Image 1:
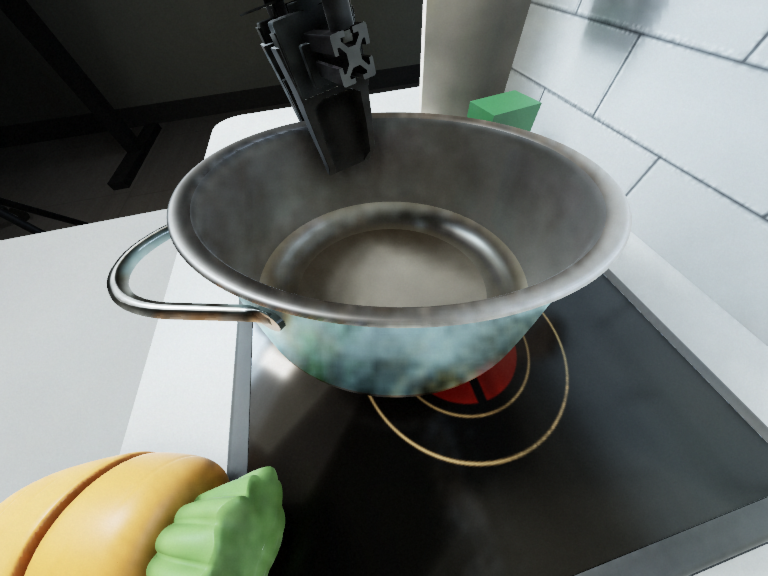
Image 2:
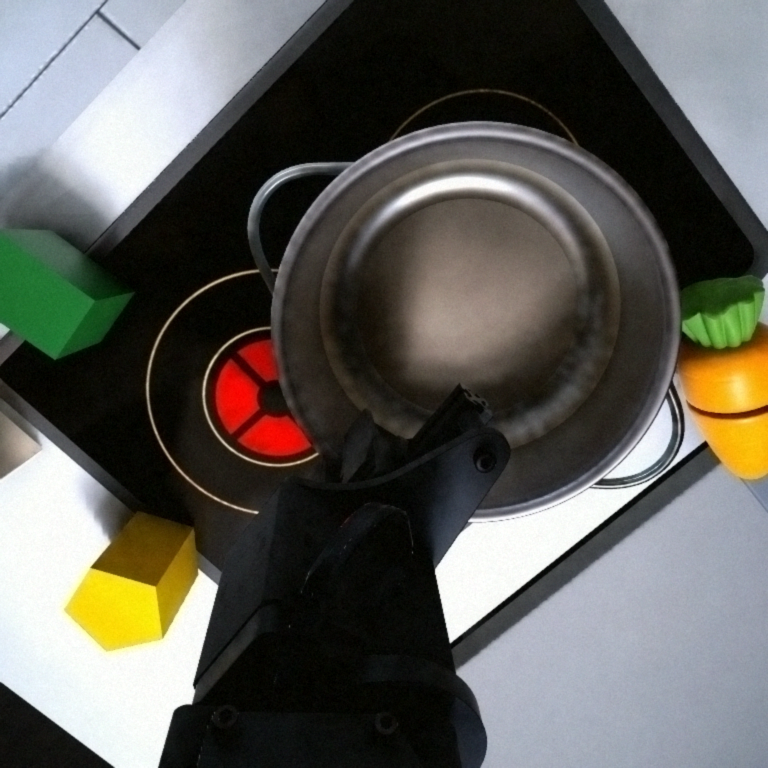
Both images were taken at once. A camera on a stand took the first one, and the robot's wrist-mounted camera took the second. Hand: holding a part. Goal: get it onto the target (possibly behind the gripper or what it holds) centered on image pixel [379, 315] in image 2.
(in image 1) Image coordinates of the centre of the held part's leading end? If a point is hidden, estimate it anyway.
(391,281)
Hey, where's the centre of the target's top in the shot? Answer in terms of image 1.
(412,254)
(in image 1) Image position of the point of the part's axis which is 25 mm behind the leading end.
(392,236)
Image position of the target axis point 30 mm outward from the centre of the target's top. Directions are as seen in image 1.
(415,212)
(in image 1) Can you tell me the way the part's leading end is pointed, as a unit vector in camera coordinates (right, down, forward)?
[0.01, 0.69, 0.73]
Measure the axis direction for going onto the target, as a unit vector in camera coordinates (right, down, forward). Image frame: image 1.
[0.05, 0.56, 0.83]
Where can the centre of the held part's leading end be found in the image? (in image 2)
(464,312)
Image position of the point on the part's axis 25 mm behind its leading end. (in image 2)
(466,324)
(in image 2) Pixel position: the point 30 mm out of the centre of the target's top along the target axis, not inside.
(382,326)
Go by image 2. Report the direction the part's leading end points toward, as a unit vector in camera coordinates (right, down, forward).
[0.12, -0.28, 0.95]
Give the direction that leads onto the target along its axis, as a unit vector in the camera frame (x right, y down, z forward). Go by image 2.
[-0.04, -0.24, 0.97]
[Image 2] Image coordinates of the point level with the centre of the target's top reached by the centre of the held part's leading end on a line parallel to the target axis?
(458,308)
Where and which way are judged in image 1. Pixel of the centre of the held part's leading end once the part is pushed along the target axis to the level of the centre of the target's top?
(392,299)
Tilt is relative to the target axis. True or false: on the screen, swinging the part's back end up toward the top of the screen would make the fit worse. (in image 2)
False
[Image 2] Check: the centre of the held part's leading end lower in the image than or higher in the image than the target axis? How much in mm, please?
3.1 mm higher
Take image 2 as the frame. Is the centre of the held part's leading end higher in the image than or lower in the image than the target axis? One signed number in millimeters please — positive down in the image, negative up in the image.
-3.1
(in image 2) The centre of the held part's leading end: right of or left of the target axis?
right
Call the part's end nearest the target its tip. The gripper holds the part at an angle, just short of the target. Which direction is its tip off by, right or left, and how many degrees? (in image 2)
Right, 9 degrees
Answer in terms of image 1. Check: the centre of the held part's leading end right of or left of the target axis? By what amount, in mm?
10.5 mm left
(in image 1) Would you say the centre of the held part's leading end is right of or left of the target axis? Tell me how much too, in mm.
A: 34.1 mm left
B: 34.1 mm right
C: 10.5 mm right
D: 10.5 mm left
D
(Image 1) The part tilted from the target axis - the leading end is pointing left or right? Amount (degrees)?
2 degrees left
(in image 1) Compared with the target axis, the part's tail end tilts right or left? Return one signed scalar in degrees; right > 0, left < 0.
2
